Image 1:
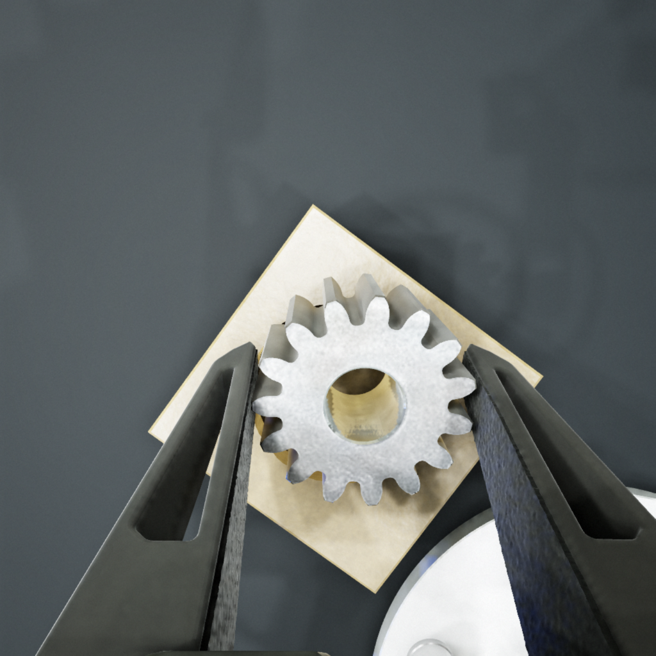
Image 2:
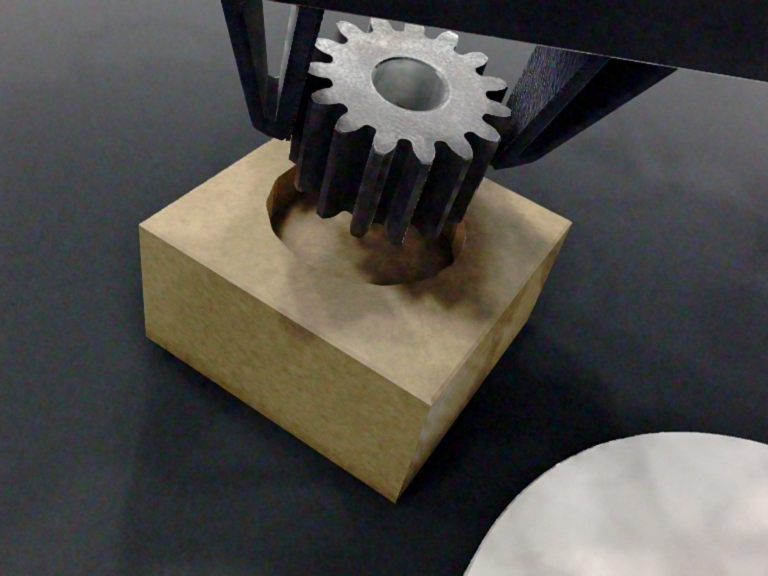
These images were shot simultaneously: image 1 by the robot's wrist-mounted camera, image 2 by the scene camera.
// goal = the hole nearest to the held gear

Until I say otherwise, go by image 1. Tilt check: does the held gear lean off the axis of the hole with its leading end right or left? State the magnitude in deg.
Left, 1.4°

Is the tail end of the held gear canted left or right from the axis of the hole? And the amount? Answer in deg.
Right, 1.4°

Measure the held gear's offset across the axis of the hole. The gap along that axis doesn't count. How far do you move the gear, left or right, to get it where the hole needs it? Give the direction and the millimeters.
3 mm left

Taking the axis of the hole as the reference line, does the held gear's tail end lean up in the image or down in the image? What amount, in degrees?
Down, 10.4°

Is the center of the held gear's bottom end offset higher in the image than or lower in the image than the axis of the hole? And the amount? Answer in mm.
Higher, 8 mm

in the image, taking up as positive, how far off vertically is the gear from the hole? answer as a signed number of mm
+8 mm
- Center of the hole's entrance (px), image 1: (341, 393)
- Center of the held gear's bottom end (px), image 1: (354, 364)
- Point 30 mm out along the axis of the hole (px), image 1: (345, 424)
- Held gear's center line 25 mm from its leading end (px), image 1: (364, 406)
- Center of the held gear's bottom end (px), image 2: (383, 169)
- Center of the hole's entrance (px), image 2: (368, 213)
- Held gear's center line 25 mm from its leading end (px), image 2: (410, 83)
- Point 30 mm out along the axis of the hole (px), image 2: (392, 94)
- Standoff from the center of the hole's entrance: 6 mm
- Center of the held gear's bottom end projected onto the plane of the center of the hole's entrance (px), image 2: (378, 191)
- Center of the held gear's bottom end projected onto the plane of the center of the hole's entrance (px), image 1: (353, 360)
